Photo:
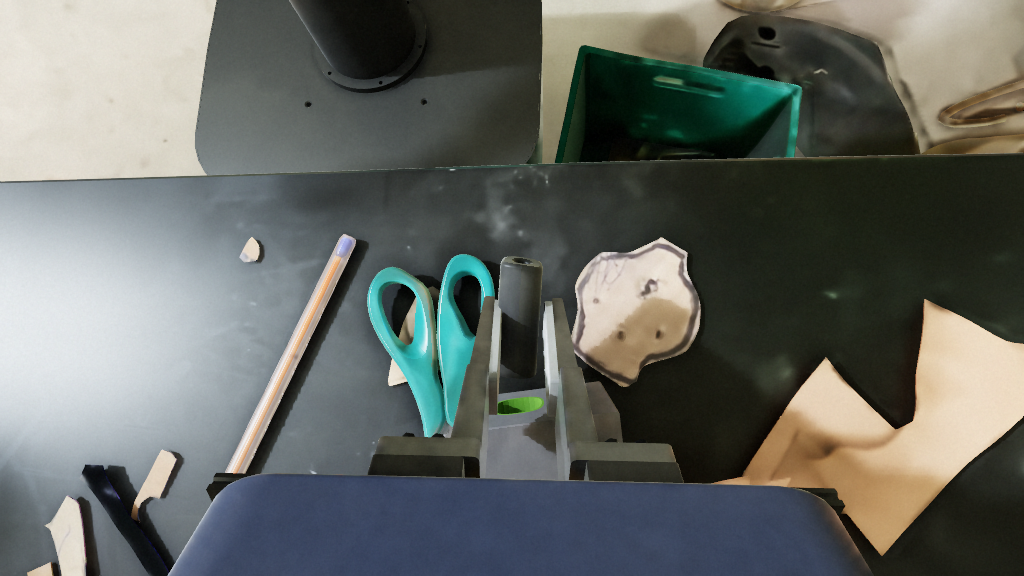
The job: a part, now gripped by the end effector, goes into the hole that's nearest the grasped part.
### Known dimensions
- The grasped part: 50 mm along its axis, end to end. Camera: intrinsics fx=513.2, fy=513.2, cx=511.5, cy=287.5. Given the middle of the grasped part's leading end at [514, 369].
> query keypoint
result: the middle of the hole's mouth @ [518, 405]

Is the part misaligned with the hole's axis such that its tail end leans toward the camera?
Yes
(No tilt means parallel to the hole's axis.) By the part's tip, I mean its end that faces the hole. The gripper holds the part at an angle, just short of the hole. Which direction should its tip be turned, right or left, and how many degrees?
Right, 11 degrees
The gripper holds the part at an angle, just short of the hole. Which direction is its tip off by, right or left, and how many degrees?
Left, 11 degrees
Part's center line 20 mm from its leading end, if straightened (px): [508, 324]
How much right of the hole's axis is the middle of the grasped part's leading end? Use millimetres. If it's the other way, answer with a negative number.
0.6
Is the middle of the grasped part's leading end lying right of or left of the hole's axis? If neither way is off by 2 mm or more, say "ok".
ok
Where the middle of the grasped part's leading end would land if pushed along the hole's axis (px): [518, 401]
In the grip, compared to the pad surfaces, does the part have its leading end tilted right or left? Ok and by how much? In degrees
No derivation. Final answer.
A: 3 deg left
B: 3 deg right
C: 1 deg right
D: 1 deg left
A
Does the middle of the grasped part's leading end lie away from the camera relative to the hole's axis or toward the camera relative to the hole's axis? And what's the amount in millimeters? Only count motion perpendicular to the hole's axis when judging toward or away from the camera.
5.6 mm away
